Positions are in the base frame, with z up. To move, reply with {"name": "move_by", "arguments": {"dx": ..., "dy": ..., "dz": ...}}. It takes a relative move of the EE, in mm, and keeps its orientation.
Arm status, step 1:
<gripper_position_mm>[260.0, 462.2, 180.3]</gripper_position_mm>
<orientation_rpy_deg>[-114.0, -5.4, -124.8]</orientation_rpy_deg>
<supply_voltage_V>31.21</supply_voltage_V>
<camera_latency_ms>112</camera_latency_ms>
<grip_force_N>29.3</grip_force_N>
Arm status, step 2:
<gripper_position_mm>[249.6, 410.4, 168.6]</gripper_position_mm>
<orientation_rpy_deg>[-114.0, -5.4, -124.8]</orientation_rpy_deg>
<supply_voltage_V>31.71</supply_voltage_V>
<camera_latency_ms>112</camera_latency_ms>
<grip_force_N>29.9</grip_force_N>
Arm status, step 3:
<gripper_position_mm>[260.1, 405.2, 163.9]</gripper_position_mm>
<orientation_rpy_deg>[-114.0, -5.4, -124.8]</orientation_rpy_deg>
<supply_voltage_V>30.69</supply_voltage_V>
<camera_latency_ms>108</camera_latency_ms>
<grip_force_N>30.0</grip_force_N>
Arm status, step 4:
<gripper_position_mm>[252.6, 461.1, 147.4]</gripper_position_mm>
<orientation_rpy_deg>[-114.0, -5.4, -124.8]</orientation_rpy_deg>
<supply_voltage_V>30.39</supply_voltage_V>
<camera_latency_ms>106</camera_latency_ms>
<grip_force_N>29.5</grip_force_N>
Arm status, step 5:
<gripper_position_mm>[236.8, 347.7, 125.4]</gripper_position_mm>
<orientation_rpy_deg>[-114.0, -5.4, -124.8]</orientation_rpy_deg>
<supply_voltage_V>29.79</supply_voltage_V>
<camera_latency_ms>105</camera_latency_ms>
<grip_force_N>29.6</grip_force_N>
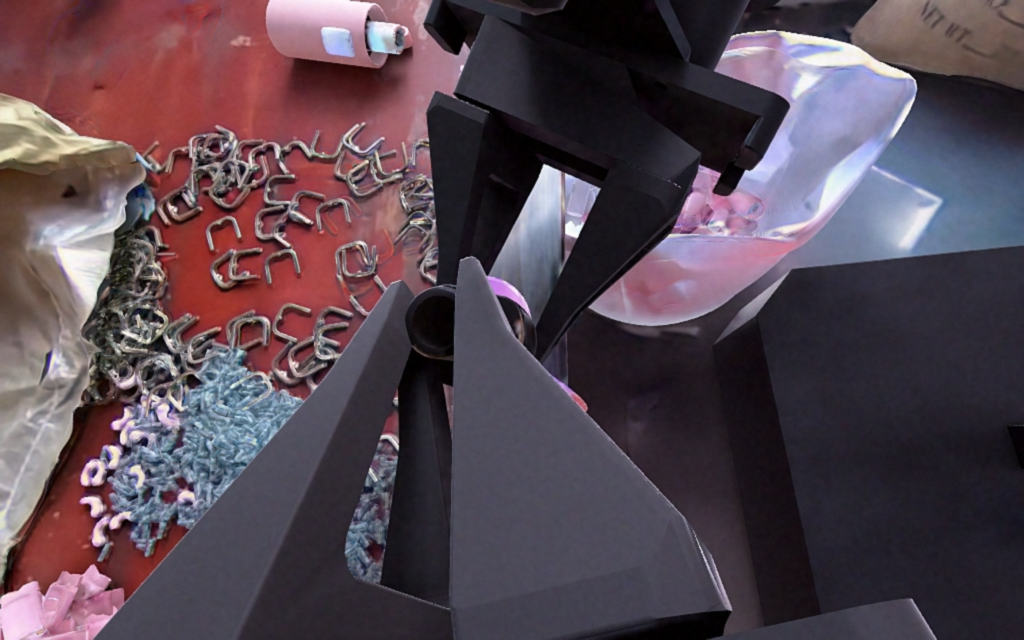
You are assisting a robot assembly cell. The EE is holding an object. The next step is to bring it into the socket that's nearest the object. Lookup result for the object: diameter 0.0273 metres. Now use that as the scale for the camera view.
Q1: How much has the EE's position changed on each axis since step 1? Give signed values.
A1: [-23.2, -114.5, -54.9]

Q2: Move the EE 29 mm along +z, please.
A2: {"name": "move_by", "arguments": {"dx": 0.0, "dy": 0.0, "dz": 29.0}}
